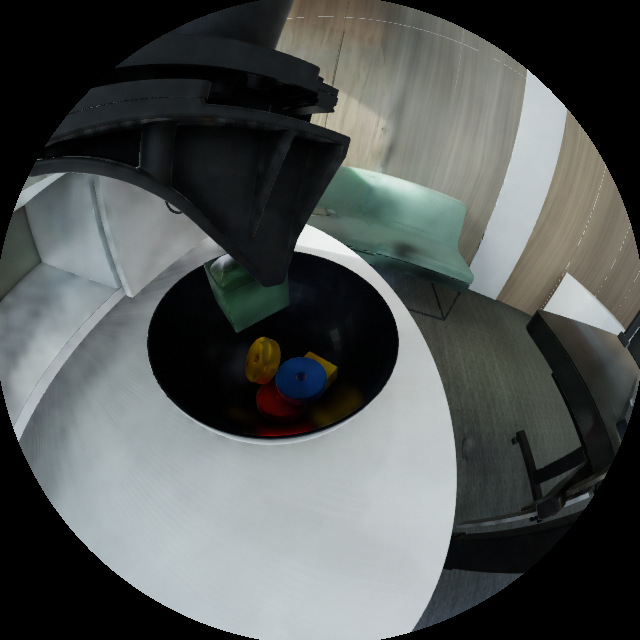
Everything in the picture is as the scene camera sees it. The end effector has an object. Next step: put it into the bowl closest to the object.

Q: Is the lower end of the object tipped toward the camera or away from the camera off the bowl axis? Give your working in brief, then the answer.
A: If it were straight, the object would be seen about 51° from end-on
It's seen about 47° from end-on
Its rear end leans 51 - 47 = 4° toward the camera, so its lower end points away from the camera
Answer: away
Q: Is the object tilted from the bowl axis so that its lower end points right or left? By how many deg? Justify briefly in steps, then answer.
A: Lower end at (250, 301)
20 mm back along its center line: (245, 277)
If it were straight, that would be at (248, 275)
The difference has a component of 3.4 px left
At about 1.66 px/mm, that's 3.4 / 1.66 = 2.0 mm
Its rear end leans asin(2.0 / 20) = 6° that way, so its lower end points right
Answer: right, 6°
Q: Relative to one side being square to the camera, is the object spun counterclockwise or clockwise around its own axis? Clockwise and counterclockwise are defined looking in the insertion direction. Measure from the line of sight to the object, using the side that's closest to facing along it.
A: counterclockwise
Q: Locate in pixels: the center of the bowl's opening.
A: (272, 306)
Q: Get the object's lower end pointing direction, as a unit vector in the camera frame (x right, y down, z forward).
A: [-0.05, 0.66, 0.75]
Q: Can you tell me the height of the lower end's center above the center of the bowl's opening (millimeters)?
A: 3.7 mm
